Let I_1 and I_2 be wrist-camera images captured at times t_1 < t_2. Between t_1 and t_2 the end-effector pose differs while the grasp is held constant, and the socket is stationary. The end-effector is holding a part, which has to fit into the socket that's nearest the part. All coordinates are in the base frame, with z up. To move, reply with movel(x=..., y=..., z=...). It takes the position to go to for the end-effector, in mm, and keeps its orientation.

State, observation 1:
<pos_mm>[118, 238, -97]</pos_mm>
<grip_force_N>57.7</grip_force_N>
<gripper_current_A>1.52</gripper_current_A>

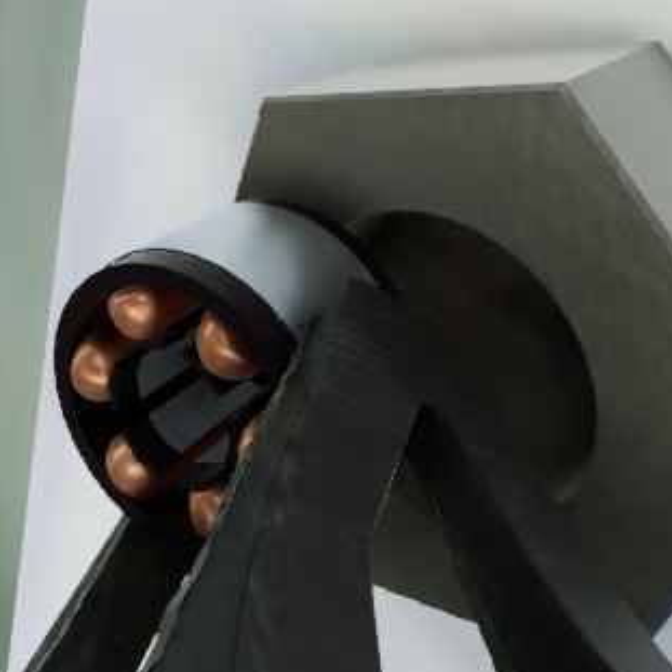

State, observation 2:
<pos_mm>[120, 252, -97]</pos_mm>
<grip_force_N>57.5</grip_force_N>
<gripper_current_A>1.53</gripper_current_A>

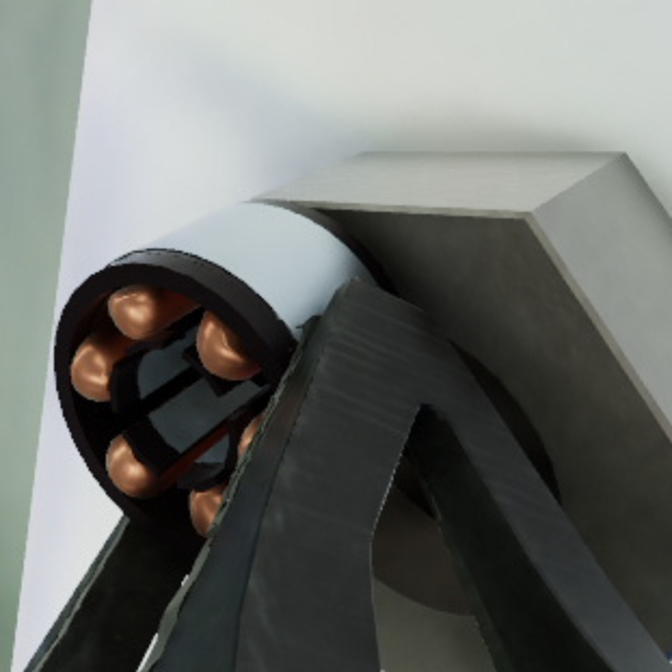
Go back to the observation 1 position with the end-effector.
movel(x=118, y=238, z=-97)
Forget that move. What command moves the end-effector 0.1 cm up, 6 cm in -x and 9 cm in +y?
movel(x=60, y=342, z=-96)
